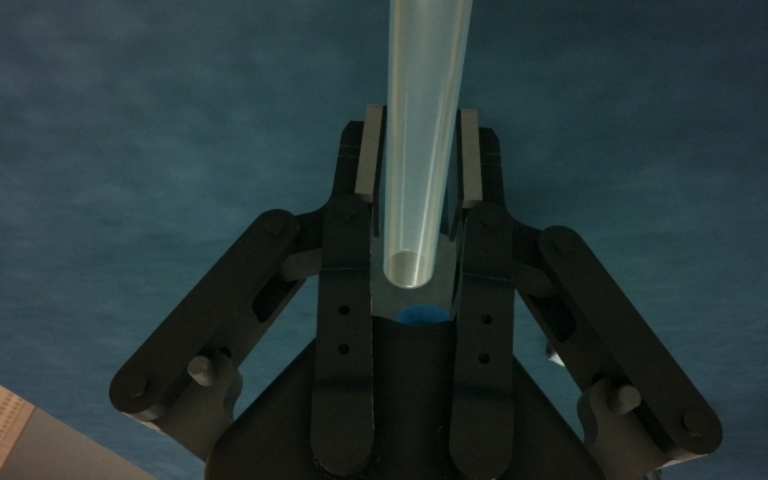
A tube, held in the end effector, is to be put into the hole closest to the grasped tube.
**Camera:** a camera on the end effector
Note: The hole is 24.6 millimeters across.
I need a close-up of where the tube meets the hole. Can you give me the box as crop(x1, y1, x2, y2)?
crop(190, 110, 530, 450)
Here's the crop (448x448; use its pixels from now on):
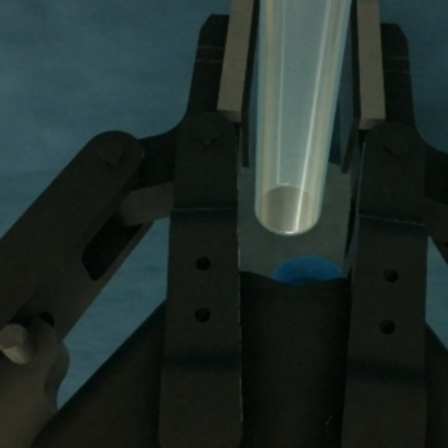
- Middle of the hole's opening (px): [309, 289]
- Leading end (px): [287, 209]
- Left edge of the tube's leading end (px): [254, 205]
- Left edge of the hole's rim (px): [272, 284]
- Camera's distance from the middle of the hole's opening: 22.0 cm
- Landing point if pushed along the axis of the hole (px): [284, 247]

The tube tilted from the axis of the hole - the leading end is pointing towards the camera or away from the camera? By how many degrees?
0 deg

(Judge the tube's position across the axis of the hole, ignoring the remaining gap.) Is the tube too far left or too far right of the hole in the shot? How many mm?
Left, 10.0 mm

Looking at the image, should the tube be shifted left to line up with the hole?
No

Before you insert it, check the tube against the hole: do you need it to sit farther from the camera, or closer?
Closer

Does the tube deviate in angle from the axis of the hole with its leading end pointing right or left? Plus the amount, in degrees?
0 deg
